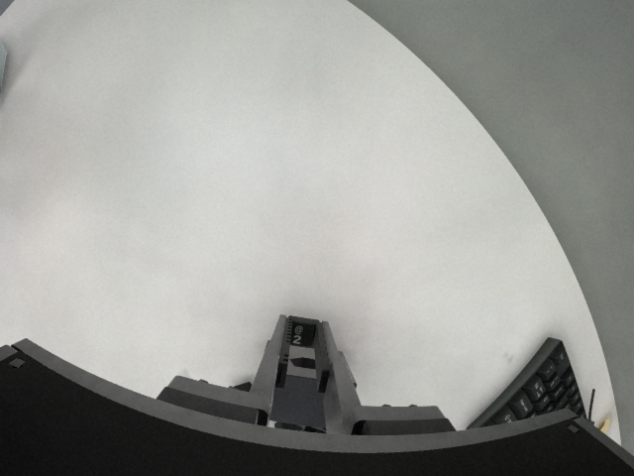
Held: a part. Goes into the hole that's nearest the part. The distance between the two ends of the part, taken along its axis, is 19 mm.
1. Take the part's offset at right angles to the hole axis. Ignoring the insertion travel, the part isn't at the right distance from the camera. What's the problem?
It's too close to the camera.
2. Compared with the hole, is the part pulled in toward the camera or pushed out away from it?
Pulled in
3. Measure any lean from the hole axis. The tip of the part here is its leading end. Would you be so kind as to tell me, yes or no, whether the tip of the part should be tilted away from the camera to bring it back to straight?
No
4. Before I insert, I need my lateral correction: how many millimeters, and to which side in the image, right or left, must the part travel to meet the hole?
7.0 mm, right
